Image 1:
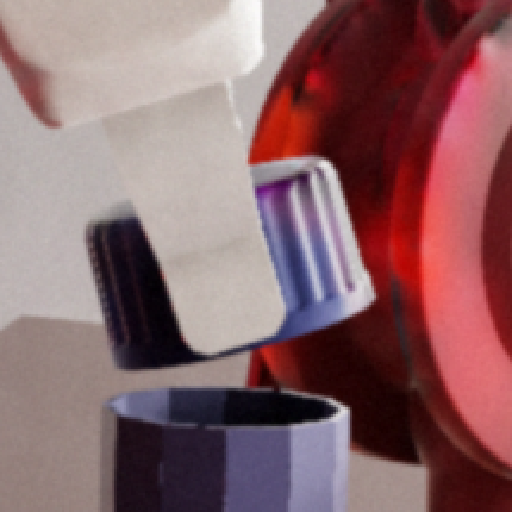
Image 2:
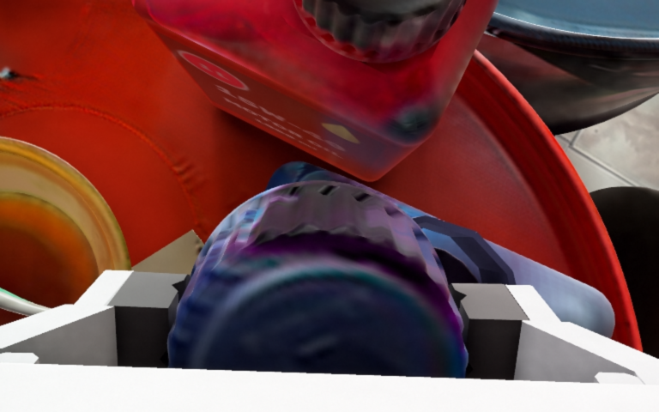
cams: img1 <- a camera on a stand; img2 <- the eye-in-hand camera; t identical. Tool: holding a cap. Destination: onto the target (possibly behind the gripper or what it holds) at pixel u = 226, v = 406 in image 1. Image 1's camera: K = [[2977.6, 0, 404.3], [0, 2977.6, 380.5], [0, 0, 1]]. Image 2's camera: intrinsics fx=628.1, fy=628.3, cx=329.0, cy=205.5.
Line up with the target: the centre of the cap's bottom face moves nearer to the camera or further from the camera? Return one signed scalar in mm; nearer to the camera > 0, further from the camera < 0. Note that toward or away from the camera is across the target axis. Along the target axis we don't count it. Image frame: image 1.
21.6
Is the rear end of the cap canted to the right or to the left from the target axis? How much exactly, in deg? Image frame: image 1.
left, 16°
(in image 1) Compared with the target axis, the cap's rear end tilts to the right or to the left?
left
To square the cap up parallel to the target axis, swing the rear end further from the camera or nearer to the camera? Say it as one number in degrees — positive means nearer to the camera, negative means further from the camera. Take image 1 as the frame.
0
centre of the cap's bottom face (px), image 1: (243, 330)
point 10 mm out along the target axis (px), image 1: (227, 349)
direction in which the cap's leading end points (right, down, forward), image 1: [0.24, 0.95, 0.18]
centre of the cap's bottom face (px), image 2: (318, 305)
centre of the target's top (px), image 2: (422, 319)
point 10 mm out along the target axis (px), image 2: (431, 326)
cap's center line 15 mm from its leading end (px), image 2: (318, 341)
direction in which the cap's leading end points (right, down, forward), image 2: [-0.01, -0.24, 0.97]
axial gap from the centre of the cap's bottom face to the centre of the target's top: 10.2 mm
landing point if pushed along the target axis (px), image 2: (318, 300)
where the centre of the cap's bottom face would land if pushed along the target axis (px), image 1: (242, 386)
